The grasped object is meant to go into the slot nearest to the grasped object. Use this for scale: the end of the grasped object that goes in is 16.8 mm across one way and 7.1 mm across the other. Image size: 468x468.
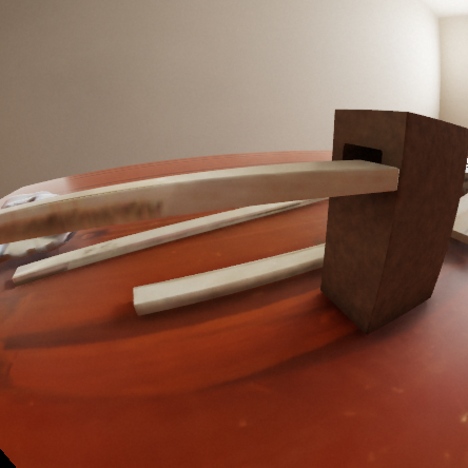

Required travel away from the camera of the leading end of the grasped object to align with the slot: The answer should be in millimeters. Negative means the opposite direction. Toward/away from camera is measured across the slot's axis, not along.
8.1
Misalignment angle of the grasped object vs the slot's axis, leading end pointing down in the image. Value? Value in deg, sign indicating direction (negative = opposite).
0.7
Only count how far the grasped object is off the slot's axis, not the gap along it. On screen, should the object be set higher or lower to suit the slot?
higher
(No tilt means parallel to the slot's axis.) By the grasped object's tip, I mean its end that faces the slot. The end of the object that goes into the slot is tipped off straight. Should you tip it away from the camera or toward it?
away
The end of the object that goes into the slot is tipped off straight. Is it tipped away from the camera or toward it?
toward
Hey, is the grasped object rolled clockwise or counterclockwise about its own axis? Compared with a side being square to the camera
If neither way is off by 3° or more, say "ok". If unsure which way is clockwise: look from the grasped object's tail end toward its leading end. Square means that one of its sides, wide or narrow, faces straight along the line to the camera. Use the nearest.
clockwise
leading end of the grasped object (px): (379, 174)
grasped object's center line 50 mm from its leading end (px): (195, 187)
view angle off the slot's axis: 47.2°
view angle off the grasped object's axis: 46.7°
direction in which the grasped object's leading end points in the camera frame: [0.91, -0.13, 0.40]
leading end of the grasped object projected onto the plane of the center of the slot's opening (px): (379, 174)
